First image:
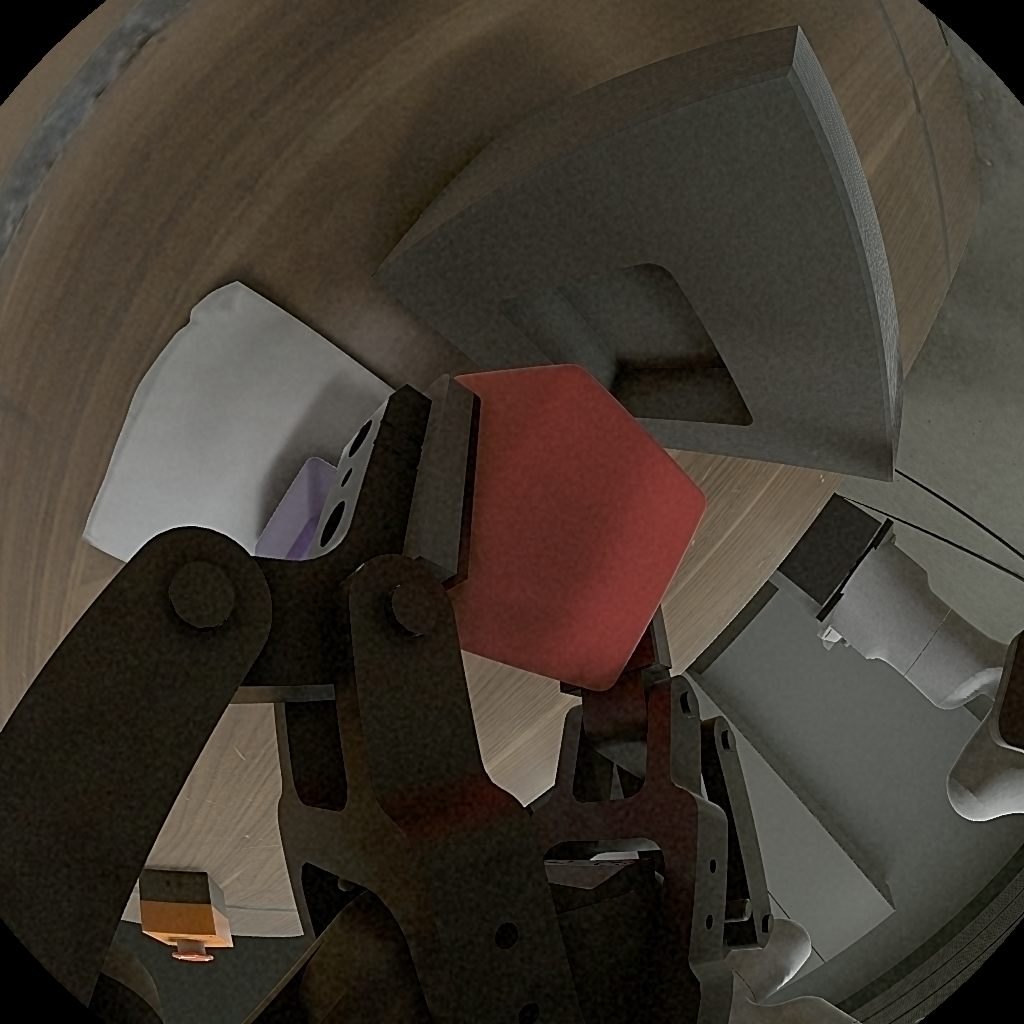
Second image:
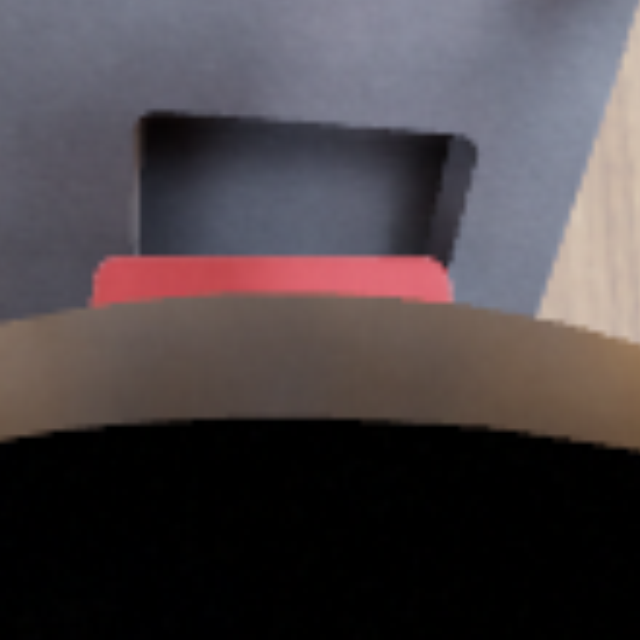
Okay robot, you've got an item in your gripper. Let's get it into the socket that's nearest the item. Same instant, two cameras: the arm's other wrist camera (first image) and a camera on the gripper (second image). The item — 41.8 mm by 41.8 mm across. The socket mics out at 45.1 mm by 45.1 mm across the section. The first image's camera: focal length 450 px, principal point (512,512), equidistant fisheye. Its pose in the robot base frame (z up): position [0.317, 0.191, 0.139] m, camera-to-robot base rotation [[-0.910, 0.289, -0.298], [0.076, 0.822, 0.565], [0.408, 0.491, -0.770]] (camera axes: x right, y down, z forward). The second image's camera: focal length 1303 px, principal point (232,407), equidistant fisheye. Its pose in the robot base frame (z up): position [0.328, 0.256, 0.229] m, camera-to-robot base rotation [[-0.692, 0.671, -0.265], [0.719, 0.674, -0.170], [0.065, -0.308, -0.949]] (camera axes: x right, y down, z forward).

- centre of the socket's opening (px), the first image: (625,359)
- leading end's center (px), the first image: (579,428)
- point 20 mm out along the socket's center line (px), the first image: (587,437)
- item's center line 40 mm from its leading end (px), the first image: (477,614)
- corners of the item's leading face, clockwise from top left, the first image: (454,371), (580,355), (713,497), (579,466)
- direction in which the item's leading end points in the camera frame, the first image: [0.48, -0.87, 0.07]
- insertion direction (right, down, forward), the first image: [0.45, -0.88, 0.14]
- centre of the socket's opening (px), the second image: (292,247)
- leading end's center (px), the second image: (270,352)
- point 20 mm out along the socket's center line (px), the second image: (292,355)
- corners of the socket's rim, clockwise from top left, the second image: (133,110), (482,137), (423,363), (129,344)
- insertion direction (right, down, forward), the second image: [0.03, -0.78, 0.63]
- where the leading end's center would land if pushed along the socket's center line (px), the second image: (271,246)
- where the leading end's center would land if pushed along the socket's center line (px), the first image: (618,350)

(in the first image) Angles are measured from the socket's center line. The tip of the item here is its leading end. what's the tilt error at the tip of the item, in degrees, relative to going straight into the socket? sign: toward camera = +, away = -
+4°

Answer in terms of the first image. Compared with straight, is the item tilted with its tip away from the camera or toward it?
It's tilted with its tip toward the camera.

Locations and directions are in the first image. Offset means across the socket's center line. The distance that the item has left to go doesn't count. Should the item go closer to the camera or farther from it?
Farther

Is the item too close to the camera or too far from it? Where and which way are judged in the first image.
Too close

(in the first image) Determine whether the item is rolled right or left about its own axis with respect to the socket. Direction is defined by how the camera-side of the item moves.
left

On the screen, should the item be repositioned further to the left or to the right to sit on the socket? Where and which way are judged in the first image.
It should be repositioned further to the right.

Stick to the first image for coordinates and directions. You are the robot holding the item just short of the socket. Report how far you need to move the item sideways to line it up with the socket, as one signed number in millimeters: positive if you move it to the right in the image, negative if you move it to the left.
+2 mm

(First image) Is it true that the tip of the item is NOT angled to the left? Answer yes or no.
yes

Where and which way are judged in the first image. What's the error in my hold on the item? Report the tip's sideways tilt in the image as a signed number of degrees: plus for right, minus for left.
2°

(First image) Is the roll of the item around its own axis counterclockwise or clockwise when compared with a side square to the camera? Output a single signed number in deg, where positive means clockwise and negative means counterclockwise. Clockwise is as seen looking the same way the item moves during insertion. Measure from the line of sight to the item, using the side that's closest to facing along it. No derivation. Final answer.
+36
